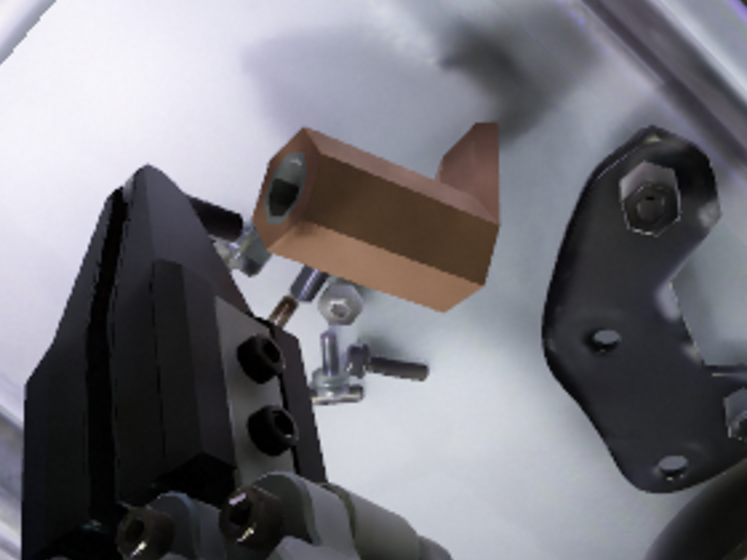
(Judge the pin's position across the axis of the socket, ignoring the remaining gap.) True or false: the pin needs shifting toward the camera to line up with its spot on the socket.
True
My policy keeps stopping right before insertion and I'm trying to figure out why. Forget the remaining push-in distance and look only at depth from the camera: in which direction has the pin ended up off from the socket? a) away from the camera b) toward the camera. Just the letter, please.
a
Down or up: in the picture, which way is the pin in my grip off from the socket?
down
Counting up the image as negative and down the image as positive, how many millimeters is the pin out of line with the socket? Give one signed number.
+8 mm
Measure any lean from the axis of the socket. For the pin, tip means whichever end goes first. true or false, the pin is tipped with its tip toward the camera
false
